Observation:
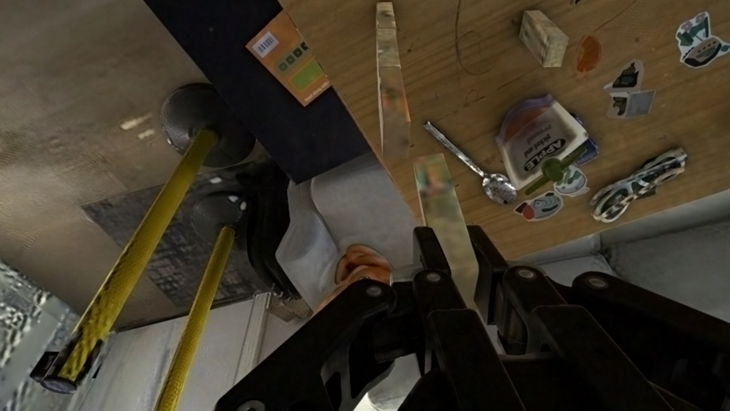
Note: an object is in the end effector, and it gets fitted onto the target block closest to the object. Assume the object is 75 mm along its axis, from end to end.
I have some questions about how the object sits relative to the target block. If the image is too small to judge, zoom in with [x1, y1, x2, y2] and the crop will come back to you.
[230, 10, 540, 320]
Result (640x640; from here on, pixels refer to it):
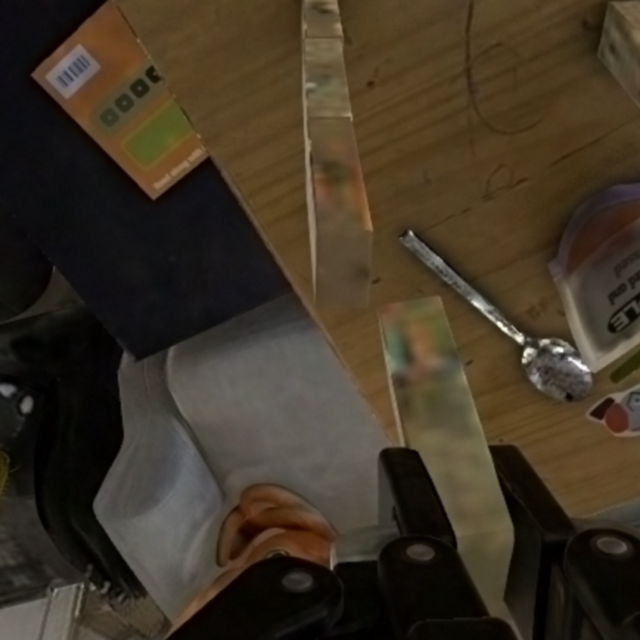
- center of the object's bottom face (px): [413, 342]
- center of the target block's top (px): [343, 271]
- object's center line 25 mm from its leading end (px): [429, 405]
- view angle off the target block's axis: 32°
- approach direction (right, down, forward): [0.00, -0.65, 0.76]
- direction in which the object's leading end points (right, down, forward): [-0.02, -0.61, 0.79]
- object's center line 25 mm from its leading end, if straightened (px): [427, 409]
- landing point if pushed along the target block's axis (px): [398, 271]
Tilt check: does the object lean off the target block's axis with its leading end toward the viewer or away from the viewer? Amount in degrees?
3° away
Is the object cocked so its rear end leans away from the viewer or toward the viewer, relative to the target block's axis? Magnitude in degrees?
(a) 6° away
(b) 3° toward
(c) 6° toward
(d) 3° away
b
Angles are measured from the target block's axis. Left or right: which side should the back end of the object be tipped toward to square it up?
Left
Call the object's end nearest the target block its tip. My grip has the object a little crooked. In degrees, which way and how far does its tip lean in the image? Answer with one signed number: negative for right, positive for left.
2°
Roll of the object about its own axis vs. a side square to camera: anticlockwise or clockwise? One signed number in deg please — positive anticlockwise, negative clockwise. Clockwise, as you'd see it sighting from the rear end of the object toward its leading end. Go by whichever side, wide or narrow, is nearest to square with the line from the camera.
-6
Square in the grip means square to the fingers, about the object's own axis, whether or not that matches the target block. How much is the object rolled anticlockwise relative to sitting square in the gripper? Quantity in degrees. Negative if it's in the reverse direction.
11
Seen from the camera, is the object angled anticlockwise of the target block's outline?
Yes
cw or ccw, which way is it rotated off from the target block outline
ccw
